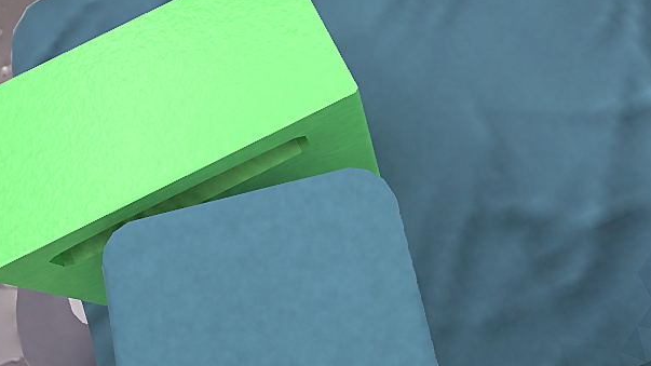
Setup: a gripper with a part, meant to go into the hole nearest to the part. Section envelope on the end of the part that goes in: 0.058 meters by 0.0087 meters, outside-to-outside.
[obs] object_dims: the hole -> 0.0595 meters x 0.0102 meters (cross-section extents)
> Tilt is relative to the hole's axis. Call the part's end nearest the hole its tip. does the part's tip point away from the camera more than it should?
no

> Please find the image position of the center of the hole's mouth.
(182, 201)

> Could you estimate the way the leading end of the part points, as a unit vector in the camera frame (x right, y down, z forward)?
[-0.22, -0.95, 0.23]

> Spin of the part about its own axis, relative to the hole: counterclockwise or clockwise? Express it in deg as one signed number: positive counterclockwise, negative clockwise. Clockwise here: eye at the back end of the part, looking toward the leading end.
3

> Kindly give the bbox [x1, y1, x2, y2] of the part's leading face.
[116, 162, 369, 228]

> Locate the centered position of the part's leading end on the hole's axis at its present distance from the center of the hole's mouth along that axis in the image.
(196, 238)

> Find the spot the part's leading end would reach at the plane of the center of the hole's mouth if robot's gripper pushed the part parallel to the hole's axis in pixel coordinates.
(225, 158)

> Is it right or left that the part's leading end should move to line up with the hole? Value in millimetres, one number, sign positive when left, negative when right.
11

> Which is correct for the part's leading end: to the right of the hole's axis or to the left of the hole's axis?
Right

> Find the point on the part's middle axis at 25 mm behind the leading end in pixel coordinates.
(266, 327)

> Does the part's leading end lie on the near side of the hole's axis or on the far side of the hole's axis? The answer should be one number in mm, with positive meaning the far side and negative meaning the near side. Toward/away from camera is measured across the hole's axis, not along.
-13

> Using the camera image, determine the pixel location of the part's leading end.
(241, 197)
